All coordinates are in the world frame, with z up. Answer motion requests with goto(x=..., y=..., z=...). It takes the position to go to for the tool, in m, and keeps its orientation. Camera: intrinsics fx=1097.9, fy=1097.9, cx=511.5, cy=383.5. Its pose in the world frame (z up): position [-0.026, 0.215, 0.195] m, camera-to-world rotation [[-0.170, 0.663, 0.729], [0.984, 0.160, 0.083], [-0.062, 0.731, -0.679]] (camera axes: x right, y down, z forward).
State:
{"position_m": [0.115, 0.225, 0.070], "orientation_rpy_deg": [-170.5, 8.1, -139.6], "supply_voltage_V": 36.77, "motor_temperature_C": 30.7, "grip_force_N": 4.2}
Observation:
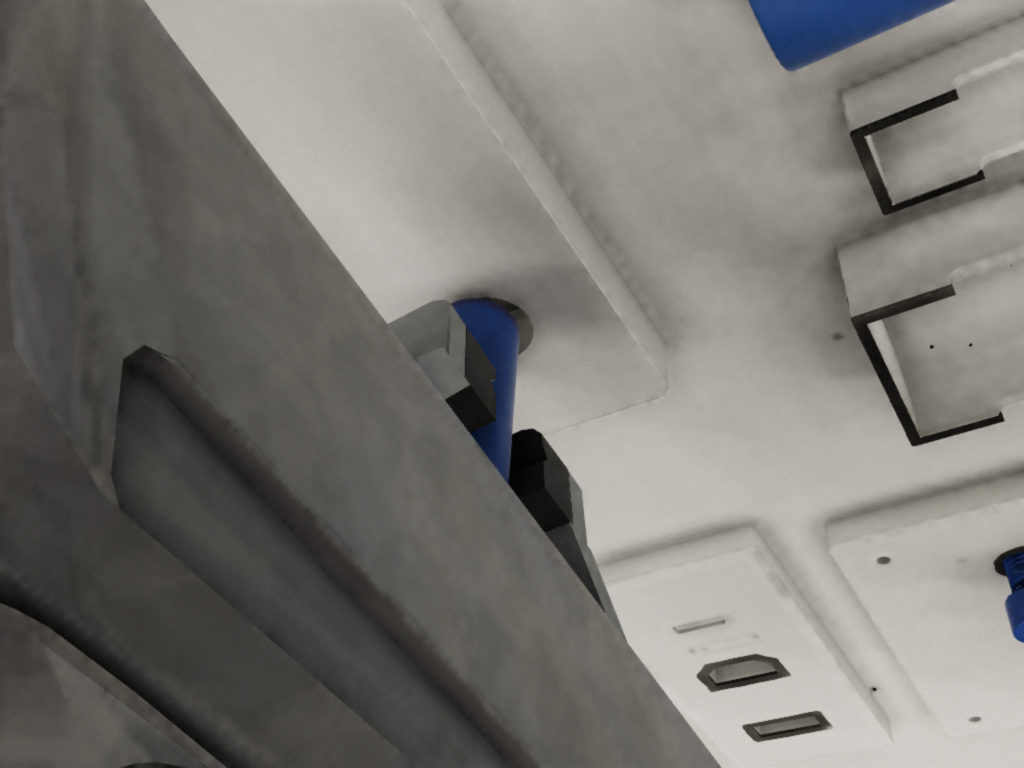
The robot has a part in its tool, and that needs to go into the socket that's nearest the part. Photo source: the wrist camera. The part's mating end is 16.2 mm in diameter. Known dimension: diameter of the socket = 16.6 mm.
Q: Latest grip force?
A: 4.2 N
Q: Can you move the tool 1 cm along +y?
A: goto(x=0.115, y=0.235, z=0.070)
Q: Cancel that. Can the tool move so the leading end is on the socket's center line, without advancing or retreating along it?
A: goto(x=0.117, y=0.227, z=0.070)
